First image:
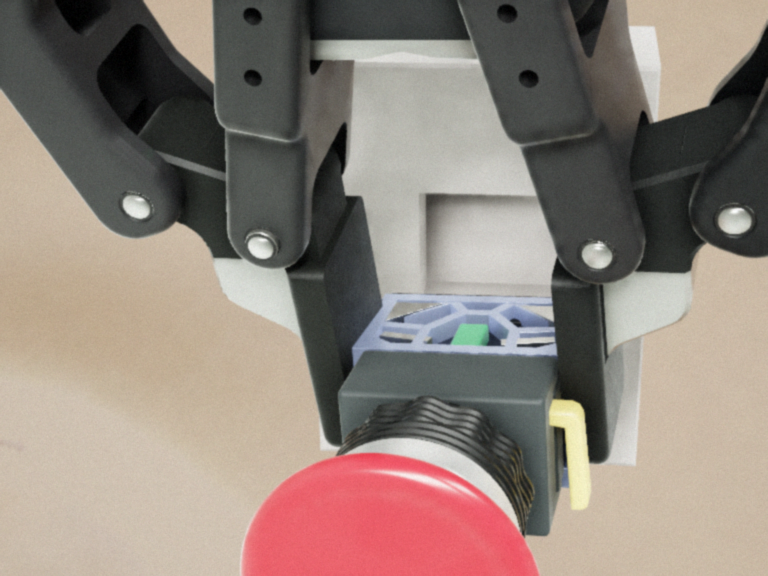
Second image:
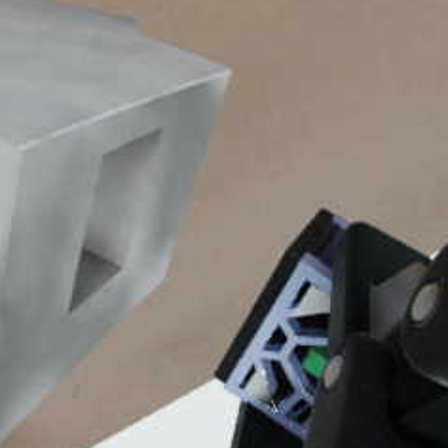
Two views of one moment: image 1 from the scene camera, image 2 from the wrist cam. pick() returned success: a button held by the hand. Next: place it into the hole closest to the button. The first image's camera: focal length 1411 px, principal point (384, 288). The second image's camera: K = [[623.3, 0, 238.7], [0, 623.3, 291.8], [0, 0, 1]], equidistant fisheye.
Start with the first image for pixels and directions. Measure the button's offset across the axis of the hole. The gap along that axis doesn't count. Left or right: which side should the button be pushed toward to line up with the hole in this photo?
right
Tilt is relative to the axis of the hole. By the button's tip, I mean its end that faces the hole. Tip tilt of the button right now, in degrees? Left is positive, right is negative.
-7°
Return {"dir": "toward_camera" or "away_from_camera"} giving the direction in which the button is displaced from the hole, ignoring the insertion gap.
{"dir": "away_from_camera"}
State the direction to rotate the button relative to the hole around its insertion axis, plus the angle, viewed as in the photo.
clockwise, 4°
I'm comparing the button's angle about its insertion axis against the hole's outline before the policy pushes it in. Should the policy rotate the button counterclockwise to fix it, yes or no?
No.
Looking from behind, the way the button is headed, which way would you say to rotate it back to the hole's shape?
Clockwise.
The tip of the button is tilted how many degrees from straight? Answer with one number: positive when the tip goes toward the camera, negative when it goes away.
-3°
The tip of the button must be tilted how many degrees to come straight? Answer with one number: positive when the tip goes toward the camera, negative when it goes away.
+3°
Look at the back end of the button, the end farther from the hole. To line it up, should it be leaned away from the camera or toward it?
Away
